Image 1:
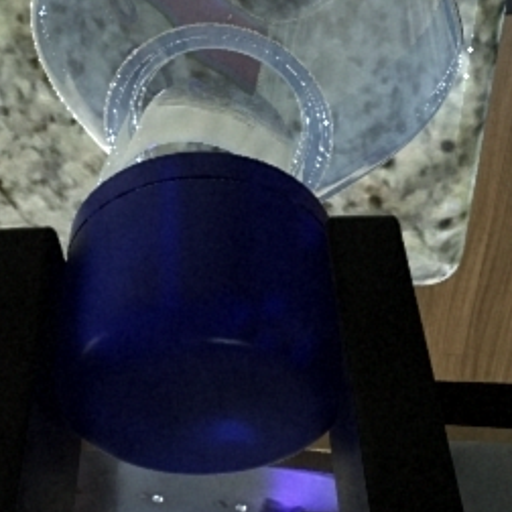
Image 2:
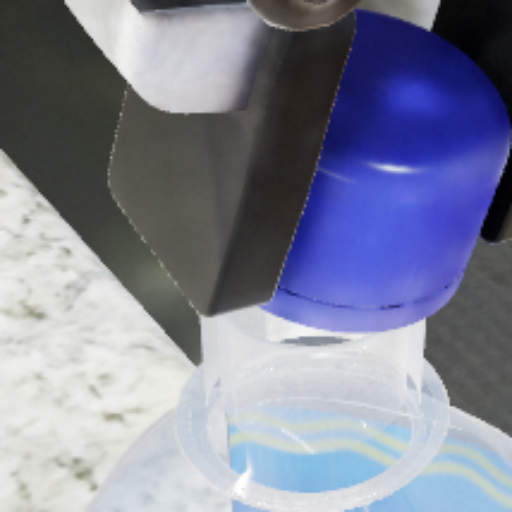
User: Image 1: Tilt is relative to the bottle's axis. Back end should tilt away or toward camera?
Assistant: toward
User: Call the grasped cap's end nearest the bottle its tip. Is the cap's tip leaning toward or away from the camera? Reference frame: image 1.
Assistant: It's leaning toward the camera.
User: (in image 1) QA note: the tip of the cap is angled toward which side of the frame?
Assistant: Left
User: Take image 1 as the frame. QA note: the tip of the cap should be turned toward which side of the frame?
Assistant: Right
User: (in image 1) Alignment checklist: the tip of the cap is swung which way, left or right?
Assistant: left
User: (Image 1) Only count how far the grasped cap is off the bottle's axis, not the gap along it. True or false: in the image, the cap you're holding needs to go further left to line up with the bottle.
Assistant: True
